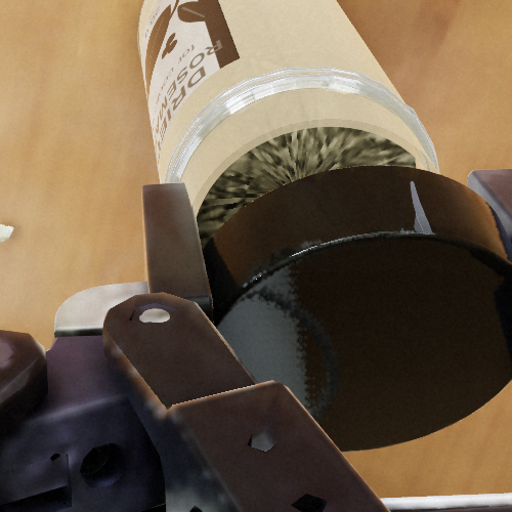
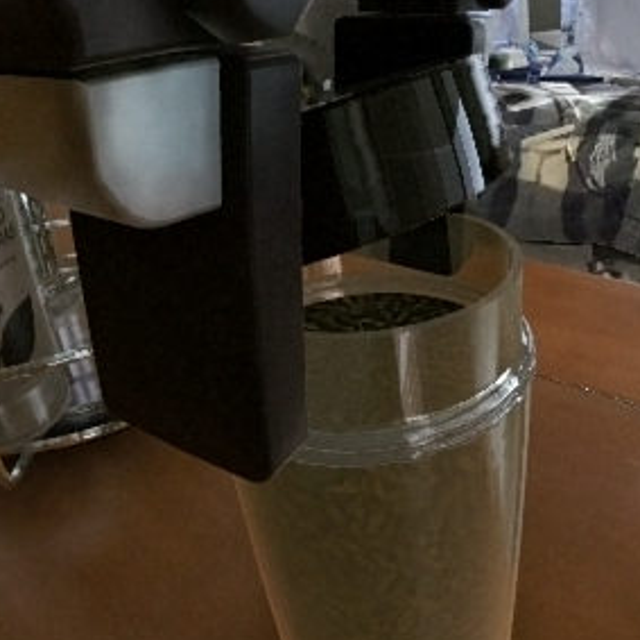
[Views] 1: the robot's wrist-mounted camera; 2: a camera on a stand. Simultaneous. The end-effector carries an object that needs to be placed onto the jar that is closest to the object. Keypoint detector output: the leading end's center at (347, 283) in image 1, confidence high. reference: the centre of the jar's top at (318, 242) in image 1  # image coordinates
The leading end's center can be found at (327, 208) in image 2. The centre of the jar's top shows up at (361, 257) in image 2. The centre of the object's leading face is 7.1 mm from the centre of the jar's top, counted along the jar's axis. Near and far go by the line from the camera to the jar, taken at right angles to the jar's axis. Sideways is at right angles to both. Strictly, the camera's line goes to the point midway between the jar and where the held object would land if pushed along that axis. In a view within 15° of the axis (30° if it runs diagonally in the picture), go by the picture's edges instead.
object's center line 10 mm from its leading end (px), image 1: (364, 339)
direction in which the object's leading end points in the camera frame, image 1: [-0.06, -0.62, 0.79]
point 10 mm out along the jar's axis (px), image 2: (354, 179)
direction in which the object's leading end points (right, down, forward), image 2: [0.29, 0.94, 0.20]
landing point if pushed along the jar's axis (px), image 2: (333, 264)
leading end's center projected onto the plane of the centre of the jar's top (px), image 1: (336, 255)
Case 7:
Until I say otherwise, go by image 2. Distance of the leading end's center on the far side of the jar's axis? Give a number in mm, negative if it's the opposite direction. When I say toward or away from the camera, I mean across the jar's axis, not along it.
-1.1
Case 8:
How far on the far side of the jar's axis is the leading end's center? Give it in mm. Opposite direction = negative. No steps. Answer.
-1.1
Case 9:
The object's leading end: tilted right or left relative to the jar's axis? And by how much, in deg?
right, 13°
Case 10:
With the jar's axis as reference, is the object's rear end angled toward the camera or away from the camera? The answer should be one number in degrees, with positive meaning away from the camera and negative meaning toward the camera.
+7
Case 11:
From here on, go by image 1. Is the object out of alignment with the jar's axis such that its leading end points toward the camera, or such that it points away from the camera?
toward
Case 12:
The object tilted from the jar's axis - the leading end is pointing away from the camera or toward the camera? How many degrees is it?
toward, 14°
